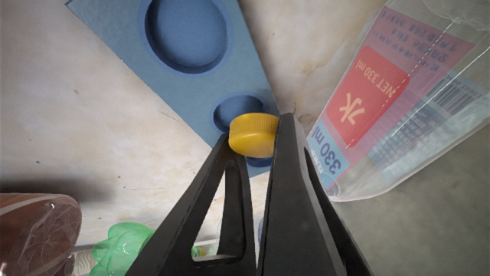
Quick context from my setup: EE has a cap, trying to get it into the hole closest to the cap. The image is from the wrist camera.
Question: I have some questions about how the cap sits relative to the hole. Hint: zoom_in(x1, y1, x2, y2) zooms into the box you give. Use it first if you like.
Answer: zoom_in(170, 40, 310, 180)
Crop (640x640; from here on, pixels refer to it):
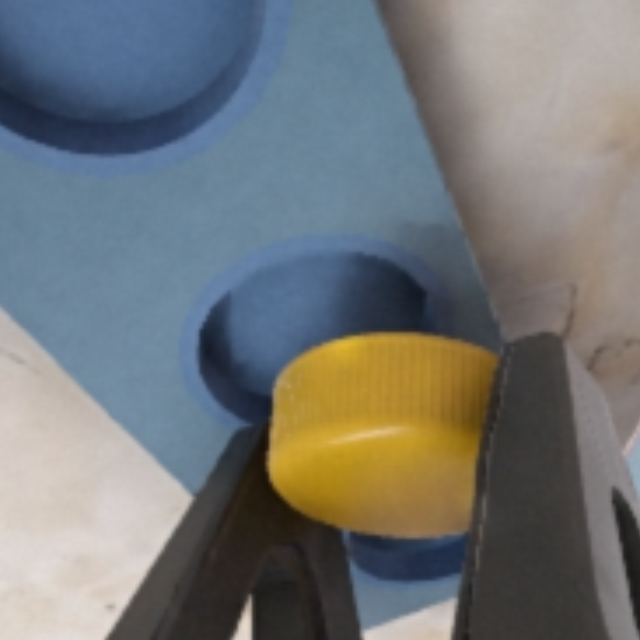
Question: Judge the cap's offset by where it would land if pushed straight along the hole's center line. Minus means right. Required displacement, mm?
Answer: 8 mm
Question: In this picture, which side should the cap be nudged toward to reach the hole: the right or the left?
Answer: It should be nudged toward the left.
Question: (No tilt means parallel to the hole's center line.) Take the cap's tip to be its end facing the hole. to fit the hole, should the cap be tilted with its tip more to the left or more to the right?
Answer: left
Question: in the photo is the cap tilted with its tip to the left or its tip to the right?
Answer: right
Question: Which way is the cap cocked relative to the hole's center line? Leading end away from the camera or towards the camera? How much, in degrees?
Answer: 12 deg towards
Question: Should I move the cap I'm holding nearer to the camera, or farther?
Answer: I should move it farther.
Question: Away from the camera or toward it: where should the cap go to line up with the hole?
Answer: Away from it
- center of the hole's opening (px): [319, 351]
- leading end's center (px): [403, 405]
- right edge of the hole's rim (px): [436, 319]
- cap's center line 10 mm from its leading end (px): [399, 484]
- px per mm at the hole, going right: 7.7
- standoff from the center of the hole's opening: 16 mm
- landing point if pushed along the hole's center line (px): [376, 316]
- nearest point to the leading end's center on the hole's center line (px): [340, 441]
